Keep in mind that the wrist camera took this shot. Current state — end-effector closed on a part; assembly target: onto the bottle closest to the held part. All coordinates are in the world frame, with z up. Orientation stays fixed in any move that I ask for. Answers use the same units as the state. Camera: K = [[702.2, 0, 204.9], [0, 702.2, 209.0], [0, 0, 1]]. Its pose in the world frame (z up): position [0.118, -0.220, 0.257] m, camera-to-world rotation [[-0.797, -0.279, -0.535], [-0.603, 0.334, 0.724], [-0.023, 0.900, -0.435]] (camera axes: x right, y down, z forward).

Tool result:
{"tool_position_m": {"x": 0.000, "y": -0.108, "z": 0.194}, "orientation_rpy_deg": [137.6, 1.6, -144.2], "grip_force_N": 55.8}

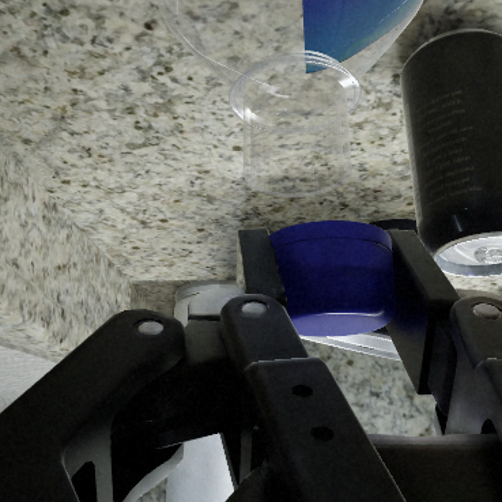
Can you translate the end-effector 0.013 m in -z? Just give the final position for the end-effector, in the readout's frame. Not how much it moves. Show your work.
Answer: Now at {"x": 0.000, "y": -0.108, "z": 0.194}
Move by {"x": 0.000, "y": 0.000, "z": -0.013}
x: 0.000 + 0.000 = 0.000
y: -0.108 + 0.000 = -0.108
z: 0.194 - 0.013 = 0.181
Answer: {"x": 0.000, "y": -0.108, "z": 0.181}
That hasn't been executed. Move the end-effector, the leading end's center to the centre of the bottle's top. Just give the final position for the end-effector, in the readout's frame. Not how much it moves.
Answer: {"x": 0.011, "y": -0.110, "z": 0.180}
